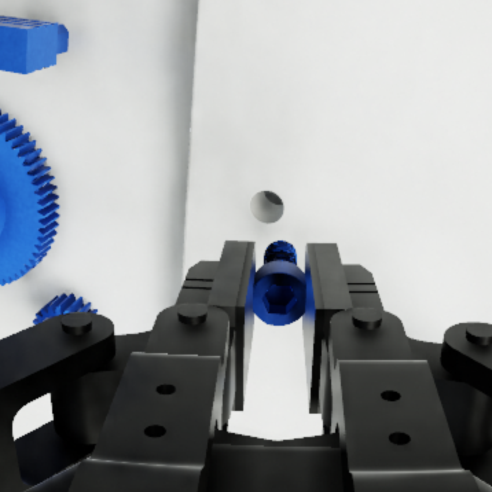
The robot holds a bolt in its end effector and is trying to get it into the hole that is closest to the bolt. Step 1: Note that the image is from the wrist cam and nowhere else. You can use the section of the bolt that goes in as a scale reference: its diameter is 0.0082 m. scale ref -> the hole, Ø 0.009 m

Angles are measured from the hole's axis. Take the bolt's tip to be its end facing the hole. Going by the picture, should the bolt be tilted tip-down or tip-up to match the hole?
tip-up

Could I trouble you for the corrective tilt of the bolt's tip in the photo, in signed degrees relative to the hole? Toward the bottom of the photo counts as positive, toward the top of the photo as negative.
-5°

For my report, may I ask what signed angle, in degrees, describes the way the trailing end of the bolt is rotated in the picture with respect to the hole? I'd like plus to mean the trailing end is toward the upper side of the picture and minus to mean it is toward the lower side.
+5°

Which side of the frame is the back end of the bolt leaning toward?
Right

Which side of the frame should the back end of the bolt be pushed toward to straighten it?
Left

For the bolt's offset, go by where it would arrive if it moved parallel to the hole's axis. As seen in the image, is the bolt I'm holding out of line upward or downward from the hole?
downward

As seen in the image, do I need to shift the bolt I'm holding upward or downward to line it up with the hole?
upward

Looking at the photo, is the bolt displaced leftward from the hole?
No
